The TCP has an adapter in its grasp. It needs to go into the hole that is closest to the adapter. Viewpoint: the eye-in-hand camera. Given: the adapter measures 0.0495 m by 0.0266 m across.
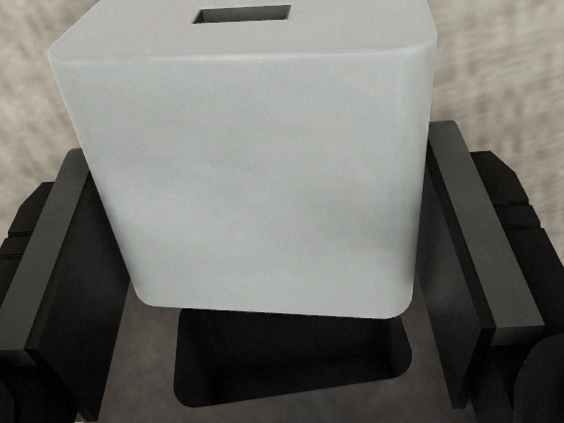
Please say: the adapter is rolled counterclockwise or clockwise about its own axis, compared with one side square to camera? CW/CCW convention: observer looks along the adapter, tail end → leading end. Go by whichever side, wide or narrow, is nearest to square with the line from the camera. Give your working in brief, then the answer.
Across its leading end, its midline runs from [245, 307] to [312, 310]
Square to the camera, that would run from [245, 313] to [312, 304]
So it's rolled about 13° clockwise
Final answer: clockwise
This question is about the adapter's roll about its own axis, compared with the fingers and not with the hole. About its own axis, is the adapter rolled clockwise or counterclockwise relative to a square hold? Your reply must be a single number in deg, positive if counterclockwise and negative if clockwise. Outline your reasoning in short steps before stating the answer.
Across its leading end, its midline runs from [245, 307] to [312, 310]
Square in the fingers, that would run from [245, 310] to [312, 307]
So it's rolled about 7° clockwise
Final answer: -7
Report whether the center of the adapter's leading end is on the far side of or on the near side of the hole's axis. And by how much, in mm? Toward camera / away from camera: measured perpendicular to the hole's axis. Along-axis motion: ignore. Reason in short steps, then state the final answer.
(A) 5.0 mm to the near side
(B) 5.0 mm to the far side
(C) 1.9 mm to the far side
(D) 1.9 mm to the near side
Leading end at [278, 308], hole at [286, 332]
Gap along the axis ≈ 11.3 mm
Pushed straight in, it lands at [286, 340]
Its miss has a component of 7.7 px to the near side
Scale that way ≈ 3.97 px/mm
Offset = 7.7 / 3.97 = 1.9 mm
Final answer: D
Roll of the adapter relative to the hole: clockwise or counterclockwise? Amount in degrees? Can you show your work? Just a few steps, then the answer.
Across its leading end, its midline runs from [245, 307] to [312, 310]
Matched to the hole, that would run from [245, 312] to [312, 304]
So it's rolled about 12° clockwise
Final answer: 12 degrees clockwise
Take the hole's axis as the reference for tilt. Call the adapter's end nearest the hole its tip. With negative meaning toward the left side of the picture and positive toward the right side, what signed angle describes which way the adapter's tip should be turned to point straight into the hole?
+3°
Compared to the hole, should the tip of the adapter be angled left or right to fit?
Right.
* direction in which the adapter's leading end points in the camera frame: [0.10, 0.82, 0.57]
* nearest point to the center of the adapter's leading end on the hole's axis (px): [279, 300]
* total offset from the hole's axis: 2.0 mm
